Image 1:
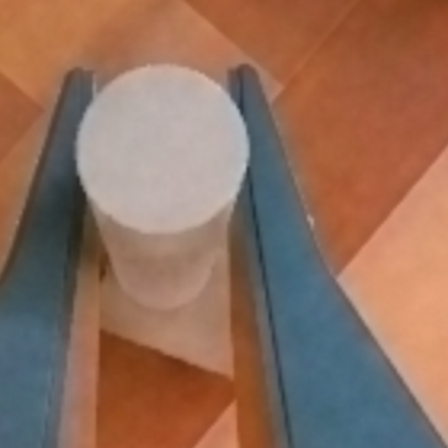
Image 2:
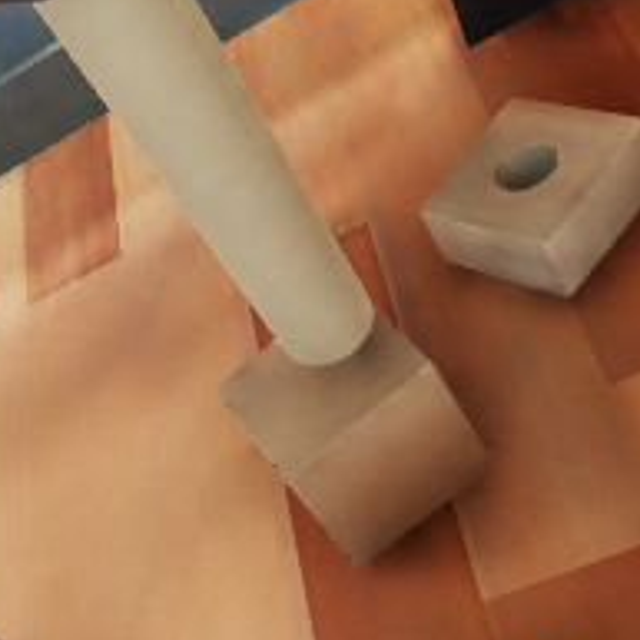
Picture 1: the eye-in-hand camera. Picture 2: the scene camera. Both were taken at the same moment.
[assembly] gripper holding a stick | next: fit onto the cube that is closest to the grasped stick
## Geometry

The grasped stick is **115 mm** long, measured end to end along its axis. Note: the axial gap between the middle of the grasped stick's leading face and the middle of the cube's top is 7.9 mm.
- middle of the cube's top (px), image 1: [200, 272]
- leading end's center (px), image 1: [163, 259]
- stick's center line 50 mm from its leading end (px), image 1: [158, 219]
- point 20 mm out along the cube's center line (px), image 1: [194, 281]
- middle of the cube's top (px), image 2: [316, 376]
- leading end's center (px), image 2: [327, 324]
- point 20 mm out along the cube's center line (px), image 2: [261, 300]
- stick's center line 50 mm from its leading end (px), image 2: [199, 117]
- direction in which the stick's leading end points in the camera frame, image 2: [0.47, 0.40, 0.79]
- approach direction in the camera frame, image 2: [0.54, 0.51, 0.67]
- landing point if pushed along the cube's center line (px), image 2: [347, 354]
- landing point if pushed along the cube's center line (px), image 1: [166, 256]
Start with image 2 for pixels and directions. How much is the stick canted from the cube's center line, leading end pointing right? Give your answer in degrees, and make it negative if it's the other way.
-1
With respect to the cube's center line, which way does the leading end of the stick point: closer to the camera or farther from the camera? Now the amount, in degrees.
farther, 10 degrees
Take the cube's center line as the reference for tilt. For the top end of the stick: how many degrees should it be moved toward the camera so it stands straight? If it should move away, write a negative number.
-10°
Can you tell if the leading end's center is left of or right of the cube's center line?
right
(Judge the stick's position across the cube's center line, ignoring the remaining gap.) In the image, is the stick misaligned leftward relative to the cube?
No
